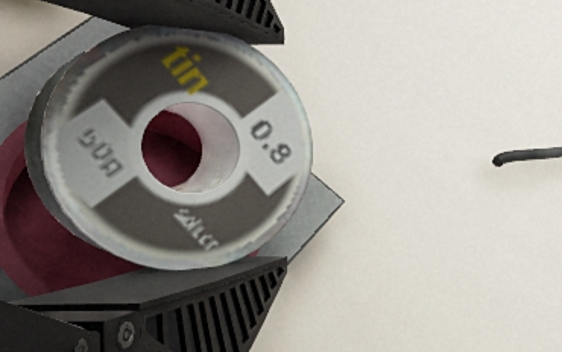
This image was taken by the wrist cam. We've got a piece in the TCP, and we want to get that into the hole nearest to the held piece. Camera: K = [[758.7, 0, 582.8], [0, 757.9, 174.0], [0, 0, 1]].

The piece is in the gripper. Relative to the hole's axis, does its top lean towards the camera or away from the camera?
towards

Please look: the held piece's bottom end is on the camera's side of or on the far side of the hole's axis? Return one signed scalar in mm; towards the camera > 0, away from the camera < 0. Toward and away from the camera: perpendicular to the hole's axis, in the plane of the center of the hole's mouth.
-11

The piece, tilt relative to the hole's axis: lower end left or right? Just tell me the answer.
left

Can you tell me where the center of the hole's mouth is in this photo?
(137, 204)

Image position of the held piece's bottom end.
(158, 149)

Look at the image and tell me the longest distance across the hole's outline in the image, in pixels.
248

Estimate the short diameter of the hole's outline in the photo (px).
206

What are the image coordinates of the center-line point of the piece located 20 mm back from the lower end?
(180, 149)

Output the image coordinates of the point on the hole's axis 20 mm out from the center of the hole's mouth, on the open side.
(146, 182)

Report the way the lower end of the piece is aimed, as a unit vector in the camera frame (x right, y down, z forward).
[-0.67, -0.04, 0.74]

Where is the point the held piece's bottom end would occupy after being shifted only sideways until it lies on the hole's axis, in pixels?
(144, 187)

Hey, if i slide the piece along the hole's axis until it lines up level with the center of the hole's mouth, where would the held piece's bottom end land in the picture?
(150, 168)

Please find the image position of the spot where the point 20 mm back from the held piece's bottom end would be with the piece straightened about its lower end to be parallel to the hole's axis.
(170, 122)

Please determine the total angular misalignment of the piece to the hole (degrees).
20
